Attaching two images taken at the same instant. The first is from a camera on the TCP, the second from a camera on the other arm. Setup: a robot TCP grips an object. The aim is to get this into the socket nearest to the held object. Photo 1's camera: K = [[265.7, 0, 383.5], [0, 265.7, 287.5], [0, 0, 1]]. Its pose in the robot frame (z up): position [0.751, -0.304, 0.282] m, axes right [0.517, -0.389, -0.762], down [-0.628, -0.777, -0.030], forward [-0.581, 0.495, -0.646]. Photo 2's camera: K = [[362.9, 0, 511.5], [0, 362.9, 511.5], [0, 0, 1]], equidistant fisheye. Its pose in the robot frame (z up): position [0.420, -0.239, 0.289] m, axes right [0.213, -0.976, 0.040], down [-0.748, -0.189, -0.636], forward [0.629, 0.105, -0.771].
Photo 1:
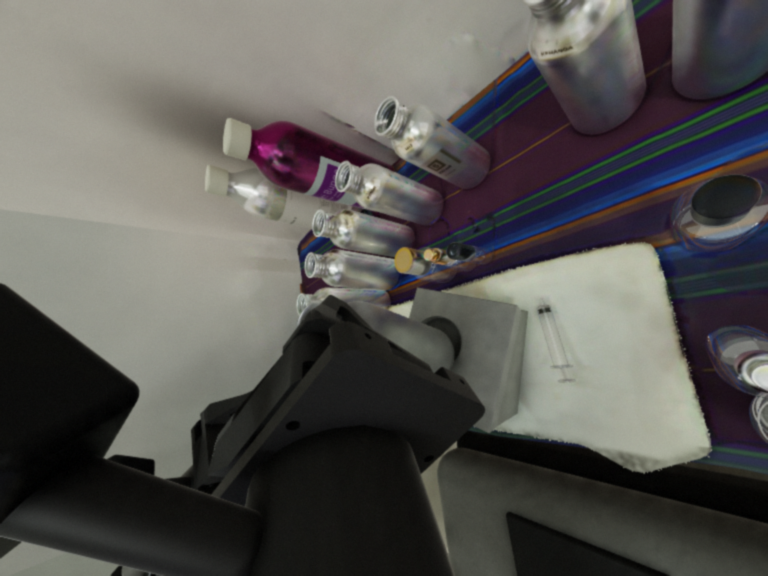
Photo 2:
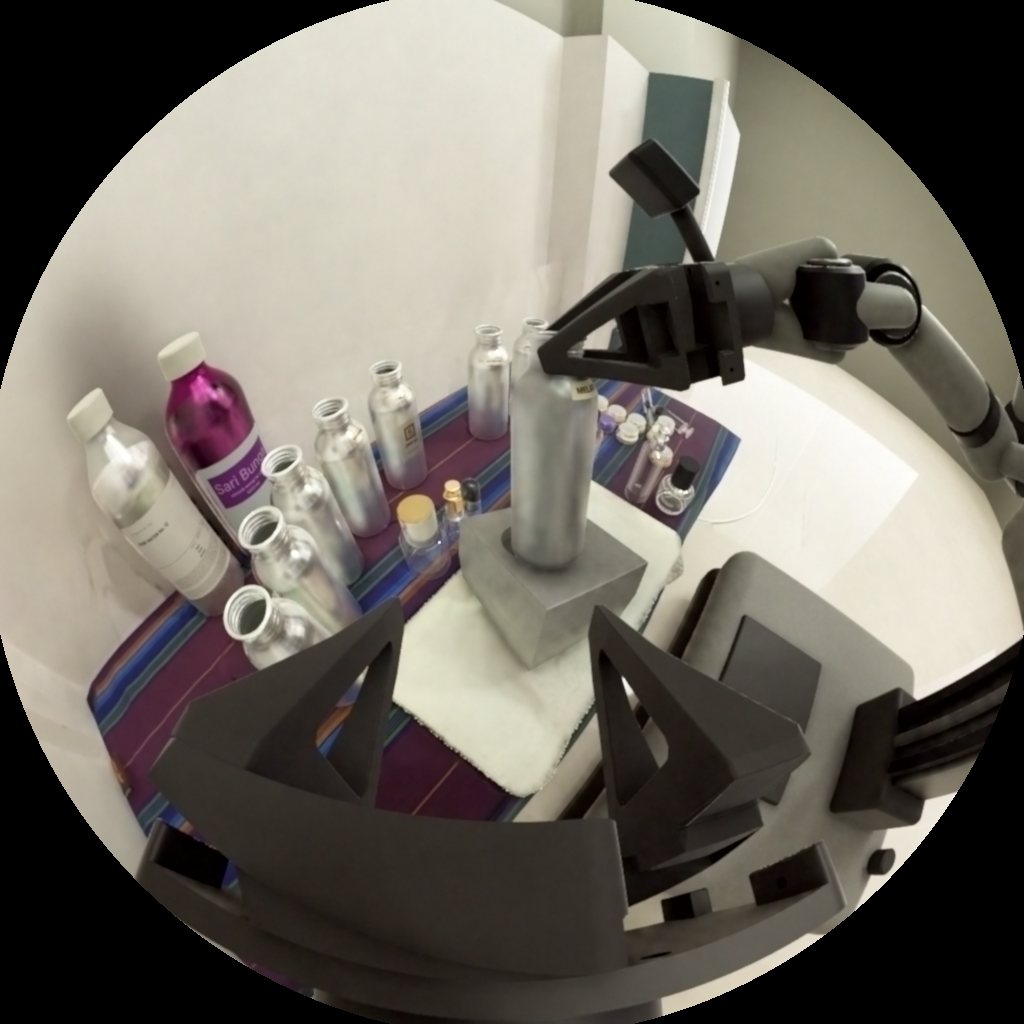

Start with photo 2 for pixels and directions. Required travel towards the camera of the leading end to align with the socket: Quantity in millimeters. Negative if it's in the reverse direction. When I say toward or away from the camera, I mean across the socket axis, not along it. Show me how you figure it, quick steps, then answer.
Photo 2: leading end at [547, 546], socket at [535, 541]
Photo 1: leading end at [430, 354], socket at [435, 341]
Let g be the gap along the axis, d the offset away from photo 2's camera, and s the offset to the right in photo 2
s ≈ 9.4 mm
In photo 2 it looks -2.1 mm out along the axis: 0.83 g + 0.56 d - 0.01 s = -2.1
In photo 1 it looks 2.4 mm out along the axis: 0.37 g - 0.68 d - 0.64 s = 2.4
Solving: g = 4.3 mm, d = -10.0 mm
So: -10.0
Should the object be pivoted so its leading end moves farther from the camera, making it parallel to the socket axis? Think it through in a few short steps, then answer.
If it were straight, the object would be seen about 56° from end-on
It's seen about 52° from end-on
Its tail end leans 56 - 52 = 4° closer to the camera, so its leading end points farther from the camera
So: no
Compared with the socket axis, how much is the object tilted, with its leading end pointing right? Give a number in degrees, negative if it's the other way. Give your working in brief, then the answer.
Leading end at [547, 546]
50 mm back along its center line: [551, 487]
If it were straight, that would be at [558, 486]
The difference has a component of 7.5 px left
At about 1.48 px/mm, that's 7.5 / 1.48 = 5.1 mm
Its tail end leans asin(5.1 / 50) = 6° that way, so its leading end points right
So: 6
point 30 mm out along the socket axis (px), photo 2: [541, 508]
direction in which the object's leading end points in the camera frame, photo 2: [0.00, 0.84, 0.55]
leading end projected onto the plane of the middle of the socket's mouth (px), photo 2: [546, 551]
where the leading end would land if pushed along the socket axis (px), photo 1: [432, 354]
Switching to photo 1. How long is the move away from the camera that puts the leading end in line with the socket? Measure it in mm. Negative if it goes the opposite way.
-1.7
